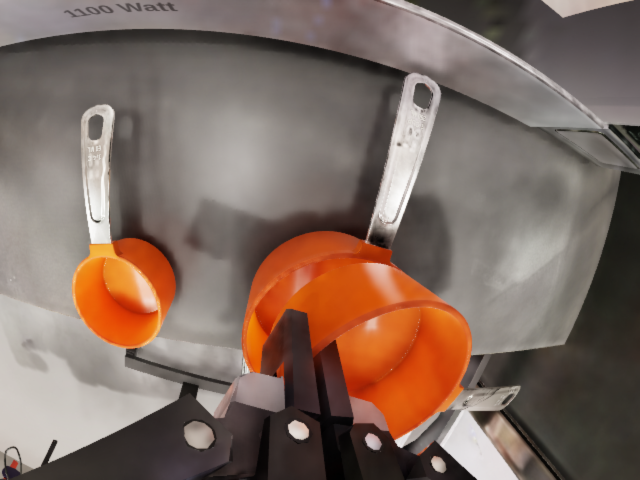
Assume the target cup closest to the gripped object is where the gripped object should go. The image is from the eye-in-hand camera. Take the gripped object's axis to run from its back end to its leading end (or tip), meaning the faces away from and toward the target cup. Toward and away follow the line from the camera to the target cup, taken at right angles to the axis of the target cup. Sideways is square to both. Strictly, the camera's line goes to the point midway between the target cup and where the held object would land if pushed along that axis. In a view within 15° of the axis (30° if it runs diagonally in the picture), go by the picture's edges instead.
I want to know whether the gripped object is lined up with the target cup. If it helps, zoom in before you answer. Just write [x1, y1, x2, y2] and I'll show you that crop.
[200, 140, 510, 450]
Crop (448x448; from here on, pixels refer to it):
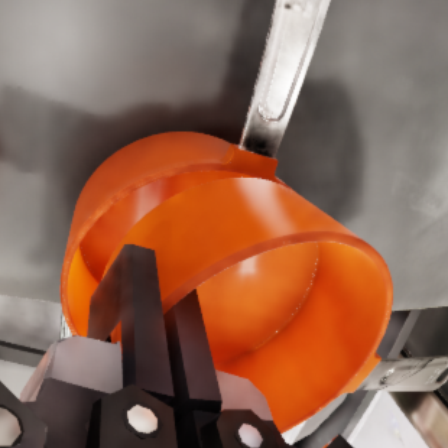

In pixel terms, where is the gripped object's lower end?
(218, 285)

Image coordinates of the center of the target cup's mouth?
(200, 294)

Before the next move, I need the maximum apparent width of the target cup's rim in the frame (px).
258

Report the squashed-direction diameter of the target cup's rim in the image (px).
204

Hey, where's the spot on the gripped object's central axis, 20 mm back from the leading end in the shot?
(245, 329)

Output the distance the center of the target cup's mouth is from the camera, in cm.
14.4 cm

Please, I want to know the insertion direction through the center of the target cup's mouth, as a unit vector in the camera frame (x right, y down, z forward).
[-0.16, -0.28, 0.95]

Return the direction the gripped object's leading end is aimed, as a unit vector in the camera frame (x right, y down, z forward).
[-0.27, -0.32, 0.91]

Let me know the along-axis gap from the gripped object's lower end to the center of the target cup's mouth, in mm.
9

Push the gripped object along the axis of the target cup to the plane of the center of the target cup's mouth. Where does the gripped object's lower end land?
(211, 268)

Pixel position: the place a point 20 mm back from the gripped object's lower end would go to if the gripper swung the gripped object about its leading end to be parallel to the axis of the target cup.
(237, 328)

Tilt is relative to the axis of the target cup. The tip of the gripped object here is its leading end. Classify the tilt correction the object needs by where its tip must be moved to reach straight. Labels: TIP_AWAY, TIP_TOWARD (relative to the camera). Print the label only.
TIP_AWAY

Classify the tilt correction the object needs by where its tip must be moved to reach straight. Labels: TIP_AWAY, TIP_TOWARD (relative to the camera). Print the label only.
TIP_AWAY

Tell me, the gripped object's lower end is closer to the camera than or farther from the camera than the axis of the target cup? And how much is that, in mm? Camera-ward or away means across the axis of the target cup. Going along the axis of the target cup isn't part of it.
8 mm closer

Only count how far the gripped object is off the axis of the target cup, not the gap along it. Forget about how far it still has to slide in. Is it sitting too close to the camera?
Yes

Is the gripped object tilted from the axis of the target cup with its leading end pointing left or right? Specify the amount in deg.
5.1° left

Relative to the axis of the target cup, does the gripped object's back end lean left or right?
right
